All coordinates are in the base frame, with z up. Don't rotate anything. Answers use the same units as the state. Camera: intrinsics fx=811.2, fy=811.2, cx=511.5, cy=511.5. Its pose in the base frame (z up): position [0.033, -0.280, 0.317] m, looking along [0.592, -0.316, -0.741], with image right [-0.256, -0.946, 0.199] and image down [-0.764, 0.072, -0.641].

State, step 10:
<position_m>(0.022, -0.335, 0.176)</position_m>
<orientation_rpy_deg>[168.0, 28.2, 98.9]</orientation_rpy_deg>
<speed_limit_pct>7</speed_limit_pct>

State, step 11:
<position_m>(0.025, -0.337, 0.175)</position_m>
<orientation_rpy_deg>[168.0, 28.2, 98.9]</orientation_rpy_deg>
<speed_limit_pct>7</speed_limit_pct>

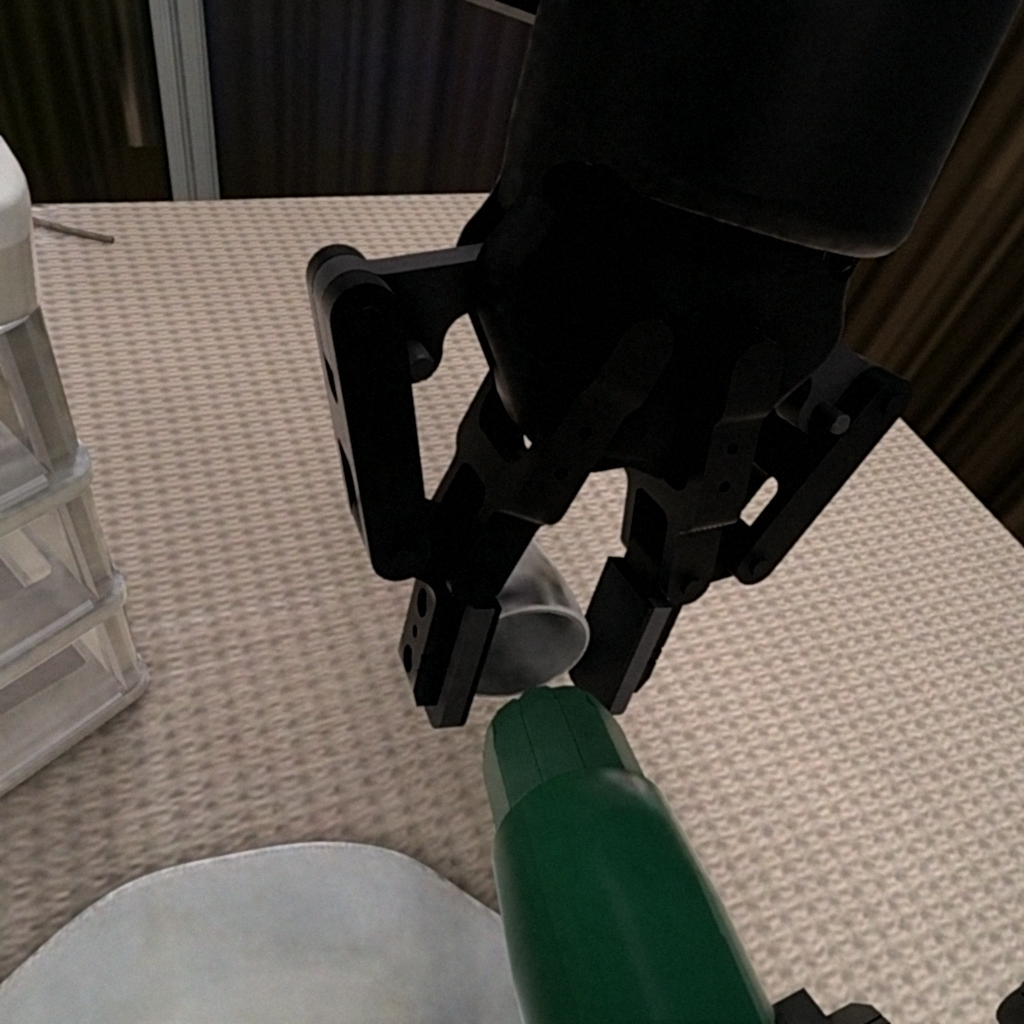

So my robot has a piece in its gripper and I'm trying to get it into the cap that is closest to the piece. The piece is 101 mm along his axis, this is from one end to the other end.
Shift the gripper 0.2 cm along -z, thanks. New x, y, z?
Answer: (0.025, -0.337, 0.173)
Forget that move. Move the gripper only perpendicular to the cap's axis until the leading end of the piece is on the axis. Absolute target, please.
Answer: (0.025, -0.338, 0.173)
